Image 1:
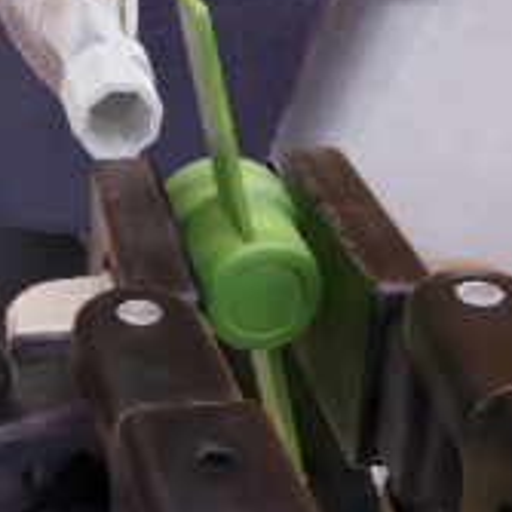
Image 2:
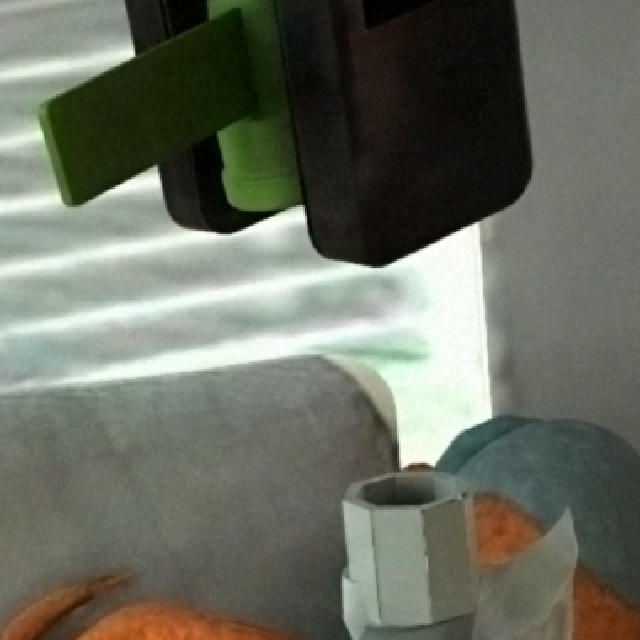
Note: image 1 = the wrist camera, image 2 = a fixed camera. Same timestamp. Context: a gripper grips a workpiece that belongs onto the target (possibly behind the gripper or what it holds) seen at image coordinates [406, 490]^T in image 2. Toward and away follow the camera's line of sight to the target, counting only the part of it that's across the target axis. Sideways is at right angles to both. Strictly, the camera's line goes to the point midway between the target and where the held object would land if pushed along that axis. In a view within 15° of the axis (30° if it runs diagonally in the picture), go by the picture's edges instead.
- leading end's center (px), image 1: (215, 226)
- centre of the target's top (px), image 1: (118, 122)
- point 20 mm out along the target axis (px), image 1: (149, 197)
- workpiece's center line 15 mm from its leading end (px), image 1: (252, 280)
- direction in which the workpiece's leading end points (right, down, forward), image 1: [-0.09, -0.46, 0.88]
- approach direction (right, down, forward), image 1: [-0.09, -0.59, 0.80]
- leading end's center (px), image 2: (322, 179)
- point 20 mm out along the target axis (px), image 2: (390, 294)
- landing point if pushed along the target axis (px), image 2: (351, 486)
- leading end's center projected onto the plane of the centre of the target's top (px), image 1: (157, 103)

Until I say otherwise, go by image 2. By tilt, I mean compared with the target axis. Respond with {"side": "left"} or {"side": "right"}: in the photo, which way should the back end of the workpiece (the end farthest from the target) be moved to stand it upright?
{"side": "right"}

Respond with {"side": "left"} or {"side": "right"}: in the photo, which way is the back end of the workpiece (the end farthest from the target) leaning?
{"side": "left"}

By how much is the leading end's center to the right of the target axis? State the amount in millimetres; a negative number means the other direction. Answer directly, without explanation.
-5.3

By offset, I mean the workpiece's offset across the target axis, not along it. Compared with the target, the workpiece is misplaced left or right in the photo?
Left

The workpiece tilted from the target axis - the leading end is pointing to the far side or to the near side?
far side

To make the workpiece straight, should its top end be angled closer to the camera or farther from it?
It should be angled farther from the camera.

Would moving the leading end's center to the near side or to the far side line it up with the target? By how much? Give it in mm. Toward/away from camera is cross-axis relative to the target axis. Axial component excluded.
2.4 mm to the near side

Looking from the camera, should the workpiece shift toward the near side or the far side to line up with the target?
Near side

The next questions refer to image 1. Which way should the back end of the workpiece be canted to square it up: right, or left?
It should be canted left.

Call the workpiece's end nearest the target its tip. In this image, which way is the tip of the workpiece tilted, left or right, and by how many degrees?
Left, 4 degrees
